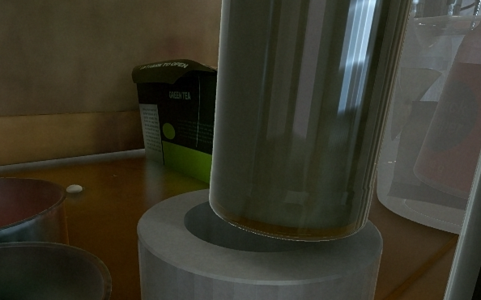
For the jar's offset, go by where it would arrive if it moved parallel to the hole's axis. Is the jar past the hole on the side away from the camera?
No
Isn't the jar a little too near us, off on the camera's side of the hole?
Yes
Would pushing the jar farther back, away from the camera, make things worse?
No
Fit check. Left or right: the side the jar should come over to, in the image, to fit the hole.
Left
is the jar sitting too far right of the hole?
yes
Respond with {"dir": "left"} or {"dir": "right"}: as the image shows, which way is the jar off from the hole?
{"dir": "right"}
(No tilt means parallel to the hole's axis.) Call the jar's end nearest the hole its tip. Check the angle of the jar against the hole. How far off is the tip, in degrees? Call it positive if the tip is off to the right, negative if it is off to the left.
-3°
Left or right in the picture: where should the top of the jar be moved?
Left
